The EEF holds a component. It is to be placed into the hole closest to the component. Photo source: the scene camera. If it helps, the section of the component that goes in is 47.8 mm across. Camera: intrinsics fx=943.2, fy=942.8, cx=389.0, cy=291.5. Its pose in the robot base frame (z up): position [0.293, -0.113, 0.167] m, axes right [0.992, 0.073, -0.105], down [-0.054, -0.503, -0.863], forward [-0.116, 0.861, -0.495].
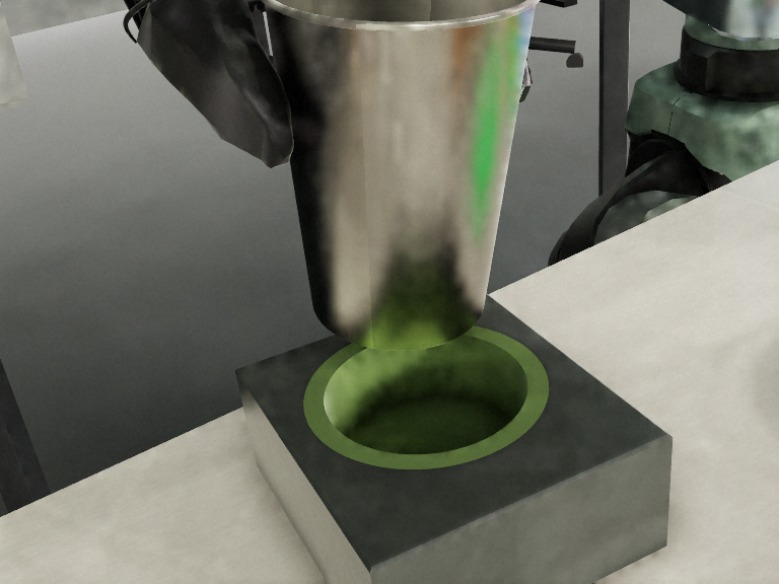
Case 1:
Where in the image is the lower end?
(398, 302)
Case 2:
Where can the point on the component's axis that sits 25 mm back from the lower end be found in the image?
(398, 217)
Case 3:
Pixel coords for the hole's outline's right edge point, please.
(526, 376)
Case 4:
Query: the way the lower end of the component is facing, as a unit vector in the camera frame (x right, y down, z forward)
[0.00, 0.84, 0.55]
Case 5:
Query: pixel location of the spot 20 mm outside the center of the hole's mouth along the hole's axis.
(417, 317)
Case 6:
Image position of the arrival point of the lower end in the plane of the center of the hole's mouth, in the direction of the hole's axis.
(402, 333)
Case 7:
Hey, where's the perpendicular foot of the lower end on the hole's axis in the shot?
(421, 354)
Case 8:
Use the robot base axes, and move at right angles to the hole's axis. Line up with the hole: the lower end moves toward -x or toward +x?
+x
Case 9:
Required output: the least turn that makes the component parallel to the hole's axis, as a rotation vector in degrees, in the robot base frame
[-3, -6, 0]
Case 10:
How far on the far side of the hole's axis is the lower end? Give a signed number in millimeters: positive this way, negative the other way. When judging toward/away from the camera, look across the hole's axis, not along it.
25
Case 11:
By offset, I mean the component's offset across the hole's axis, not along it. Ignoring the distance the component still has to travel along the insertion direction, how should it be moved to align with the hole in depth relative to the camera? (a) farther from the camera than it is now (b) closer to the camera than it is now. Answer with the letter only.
b
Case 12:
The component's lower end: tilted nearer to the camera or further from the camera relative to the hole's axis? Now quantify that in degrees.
Further, 3.4°
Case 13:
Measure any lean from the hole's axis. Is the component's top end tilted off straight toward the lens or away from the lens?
Toward the lens, 3.4 degrees.
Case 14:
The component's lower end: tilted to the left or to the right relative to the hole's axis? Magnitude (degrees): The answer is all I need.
Left, 5.9°
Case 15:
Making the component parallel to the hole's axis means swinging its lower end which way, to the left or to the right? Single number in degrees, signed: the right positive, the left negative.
5.9
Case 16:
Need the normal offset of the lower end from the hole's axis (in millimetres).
26 mm
